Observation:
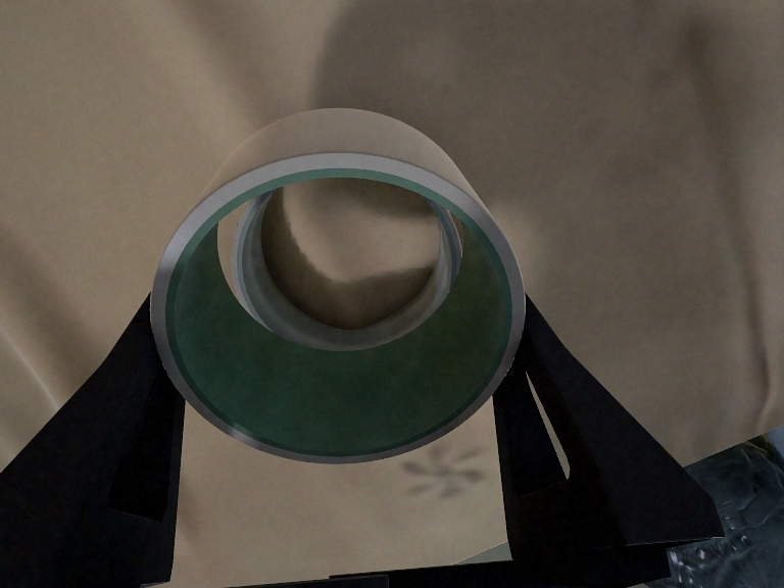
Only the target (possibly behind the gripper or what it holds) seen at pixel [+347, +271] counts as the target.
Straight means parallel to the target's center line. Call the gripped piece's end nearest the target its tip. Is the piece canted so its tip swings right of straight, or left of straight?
Left
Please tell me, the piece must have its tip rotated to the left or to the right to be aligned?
To the right.
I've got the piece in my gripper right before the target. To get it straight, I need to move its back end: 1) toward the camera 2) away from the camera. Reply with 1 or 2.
1
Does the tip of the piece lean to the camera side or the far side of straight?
It leans to the camera side, by 7°.
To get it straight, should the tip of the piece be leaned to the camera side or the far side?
Lean it 7° to the far side.
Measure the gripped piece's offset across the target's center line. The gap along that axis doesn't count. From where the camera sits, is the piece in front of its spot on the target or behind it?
in front
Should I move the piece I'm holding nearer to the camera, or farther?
I should move it farther.
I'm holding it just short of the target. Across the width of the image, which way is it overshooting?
To the left.
